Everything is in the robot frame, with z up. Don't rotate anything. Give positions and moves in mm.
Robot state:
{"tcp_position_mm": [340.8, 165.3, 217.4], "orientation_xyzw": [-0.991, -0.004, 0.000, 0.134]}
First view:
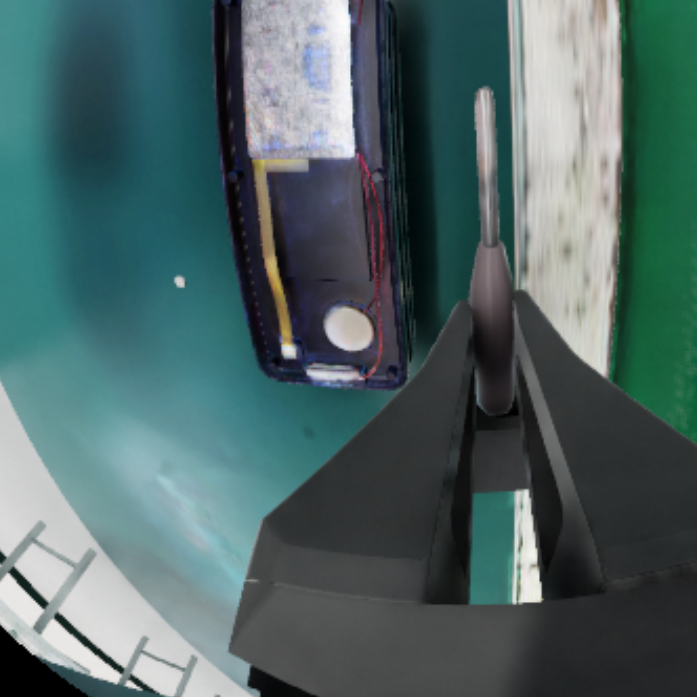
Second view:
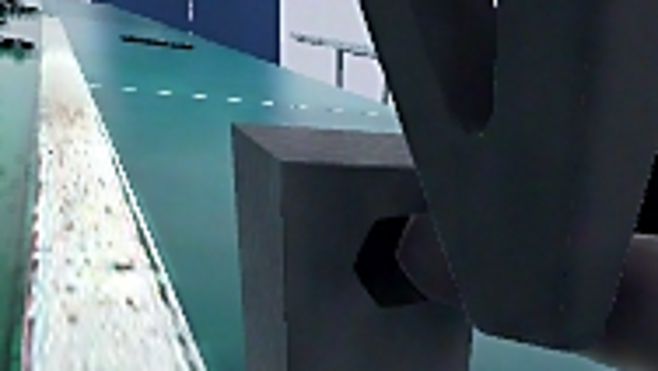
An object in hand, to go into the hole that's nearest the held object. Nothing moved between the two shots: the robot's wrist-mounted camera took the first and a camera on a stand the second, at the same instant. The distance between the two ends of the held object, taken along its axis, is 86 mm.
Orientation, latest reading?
[-0.991, -0.004, 0.000, 0.134]
